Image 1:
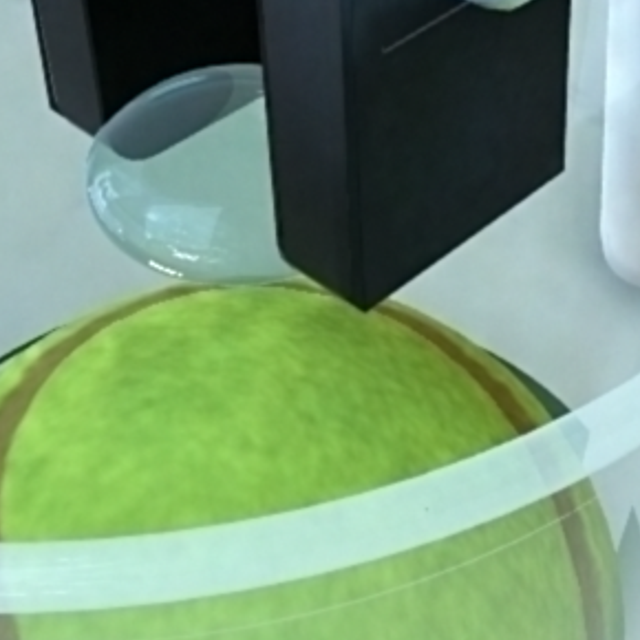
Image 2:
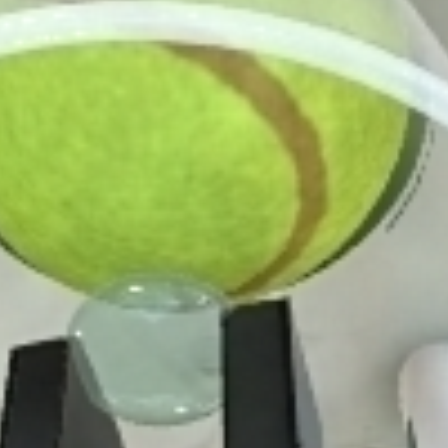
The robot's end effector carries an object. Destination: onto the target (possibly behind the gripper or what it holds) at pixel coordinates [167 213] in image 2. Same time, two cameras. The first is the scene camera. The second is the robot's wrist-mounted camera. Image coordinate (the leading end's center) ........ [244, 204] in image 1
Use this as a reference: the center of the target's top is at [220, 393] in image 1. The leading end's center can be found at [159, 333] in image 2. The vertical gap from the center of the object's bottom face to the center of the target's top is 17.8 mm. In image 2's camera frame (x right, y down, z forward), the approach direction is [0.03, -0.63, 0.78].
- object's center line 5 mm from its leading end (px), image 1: [238, 149]
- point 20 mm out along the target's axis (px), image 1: [187, 198]
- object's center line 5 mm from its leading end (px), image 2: [158, 364]
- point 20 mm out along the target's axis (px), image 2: [161, 319]
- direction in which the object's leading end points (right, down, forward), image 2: [0.02, -0.65, 0.76]
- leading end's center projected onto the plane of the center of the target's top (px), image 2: [165, 239]
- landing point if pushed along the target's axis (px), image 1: [268, 375]

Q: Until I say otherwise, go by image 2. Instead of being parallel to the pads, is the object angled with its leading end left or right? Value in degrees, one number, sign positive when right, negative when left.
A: 0

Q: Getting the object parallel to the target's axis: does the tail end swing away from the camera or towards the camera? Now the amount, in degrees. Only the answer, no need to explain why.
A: 1° towards

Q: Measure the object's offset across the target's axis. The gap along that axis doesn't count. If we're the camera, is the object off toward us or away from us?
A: away from us

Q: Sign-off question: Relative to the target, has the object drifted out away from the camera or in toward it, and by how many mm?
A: Out away from the camera, 3.9 mm

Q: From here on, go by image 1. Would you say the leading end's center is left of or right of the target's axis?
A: right
